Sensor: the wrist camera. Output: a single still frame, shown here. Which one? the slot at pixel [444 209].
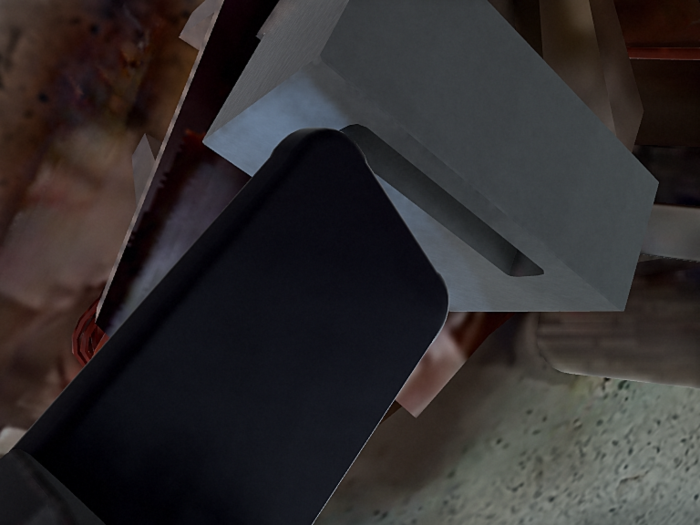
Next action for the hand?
Tilt the held object's back end 12° right and 2° farther from the camera, pivoting on its leading end. Turn it 16° counterclockwise, as seen from its back end. Move the held object 13 mm right and 12 mm farther from the camera. Then guide it straight in.
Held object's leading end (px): [394, 216]
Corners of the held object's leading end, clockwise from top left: [323, 127], [351, 127], [453, 290], [426, 282]
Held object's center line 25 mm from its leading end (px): [345, 280]
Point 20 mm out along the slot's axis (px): [422, 264]
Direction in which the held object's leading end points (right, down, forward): [0.57, -0.75, 0.33]
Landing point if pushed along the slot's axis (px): [411, 176]
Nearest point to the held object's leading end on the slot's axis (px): [429, 248]
